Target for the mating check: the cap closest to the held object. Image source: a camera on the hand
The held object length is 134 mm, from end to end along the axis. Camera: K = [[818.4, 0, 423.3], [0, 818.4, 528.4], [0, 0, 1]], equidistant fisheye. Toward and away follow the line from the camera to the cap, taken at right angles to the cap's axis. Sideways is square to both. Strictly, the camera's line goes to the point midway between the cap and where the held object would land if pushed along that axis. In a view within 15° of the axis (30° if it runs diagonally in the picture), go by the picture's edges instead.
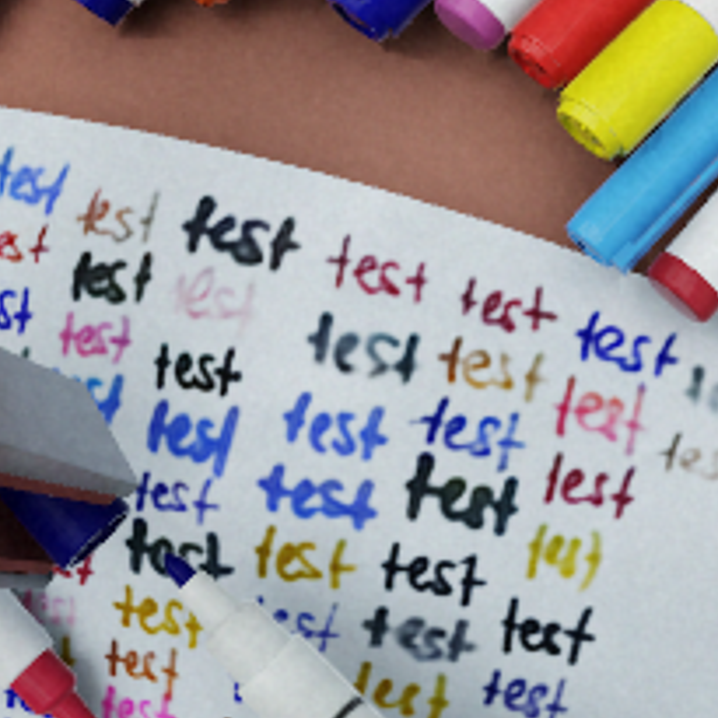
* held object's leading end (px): [164, 553]
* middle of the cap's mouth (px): [98, 540]
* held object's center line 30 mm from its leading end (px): [278, 674]
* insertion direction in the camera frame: [-0.67, -0.73, -0.14]
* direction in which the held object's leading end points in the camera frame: [-0.68, -0.73, -0.08]
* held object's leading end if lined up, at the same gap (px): [133, 579]
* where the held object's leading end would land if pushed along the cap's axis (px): [130, 515]
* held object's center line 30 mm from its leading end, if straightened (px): [277, 673]
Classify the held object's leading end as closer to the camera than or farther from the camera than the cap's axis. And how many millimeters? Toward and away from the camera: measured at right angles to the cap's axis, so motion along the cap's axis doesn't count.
Hard to tell from this view: probably between 1 mm closer and 20 mm farther. A closer look or another angle would help.
